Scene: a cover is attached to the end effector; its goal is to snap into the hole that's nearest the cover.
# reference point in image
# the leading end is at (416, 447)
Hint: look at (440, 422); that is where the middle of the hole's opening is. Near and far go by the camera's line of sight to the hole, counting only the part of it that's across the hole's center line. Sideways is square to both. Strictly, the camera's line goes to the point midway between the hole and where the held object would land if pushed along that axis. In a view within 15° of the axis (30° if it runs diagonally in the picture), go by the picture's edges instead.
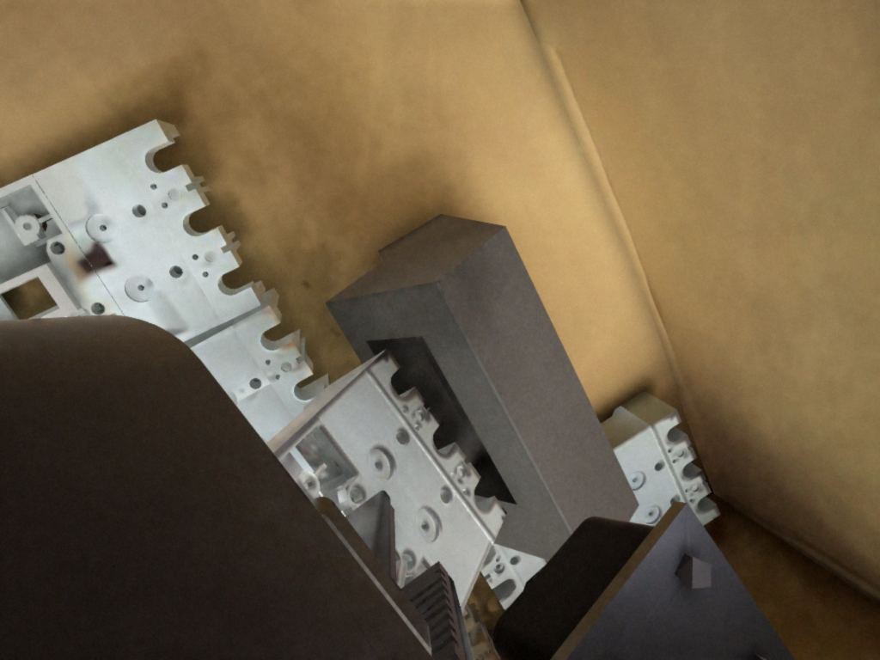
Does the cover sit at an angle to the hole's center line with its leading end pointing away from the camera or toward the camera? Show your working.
If it were straight, the cover would be seen about 66° from end-on
It's seen about 42° from end-on
Its rear end leans 66 - 42 = 24° toward the camera, so its leading end points away from the camera
So: Away

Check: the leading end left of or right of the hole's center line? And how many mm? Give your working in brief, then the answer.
Leading end at (416, 447), hole at (440, 422)
Gap along the axis ≈ 15.1 mm
Pushed straight in, it lands at (441, 422)
Its miss has a component of 0.2 px right
Scale that way ≈ 2.59 px/mm
Offset = 0.2 / 2.59 = 0.1 mm
So: Right, 0.1 mm

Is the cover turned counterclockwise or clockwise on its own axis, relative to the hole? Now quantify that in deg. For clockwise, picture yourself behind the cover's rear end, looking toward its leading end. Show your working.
Across its leading end, its midline runs from (356, 367) to (473, 525)
Matched to the hole, that would run from (373, 360) to (455, 529)
So it's rolled about 13° counterclockwise
So: Counterclockwise, 13°

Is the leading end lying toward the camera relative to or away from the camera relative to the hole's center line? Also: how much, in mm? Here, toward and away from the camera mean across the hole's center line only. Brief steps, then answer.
Leading end at (416, 447), hole at (440, 422)
Gap along the axis ≈ 15.1 mm
Pushed straight in, it lands at (441, 422)
Its miss has a component of 0.3 px toward the camera
Scale that way ≈ 1.2 px/mm
Offset = 0.3 / 1.2 = 0.2 mm
So: Toward, 0.2 mm

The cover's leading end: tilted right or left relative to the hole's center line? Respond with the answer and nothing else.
Left

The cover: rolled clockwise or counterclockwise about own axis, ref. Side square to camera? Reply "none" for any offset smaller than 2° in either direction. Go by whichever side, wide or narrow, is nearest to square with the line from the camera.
Clockwise

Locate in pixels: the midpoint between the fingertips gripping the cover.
(381, 564)

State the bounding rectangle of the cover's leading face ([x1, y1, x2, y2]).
[328, 348, 507, 536]

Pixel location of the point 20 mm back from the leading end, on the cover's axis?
(392, 479)

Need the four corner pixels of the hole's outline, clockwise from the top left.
(365, 340), (422, 336), (517, 504), (456, 490)

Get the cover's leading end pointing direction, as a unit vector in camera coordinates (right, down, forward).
[0.37, -0.39, 0.84]

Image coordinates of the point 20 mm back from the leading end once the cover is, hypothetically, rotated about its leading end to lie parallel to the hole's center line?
(379, 484)
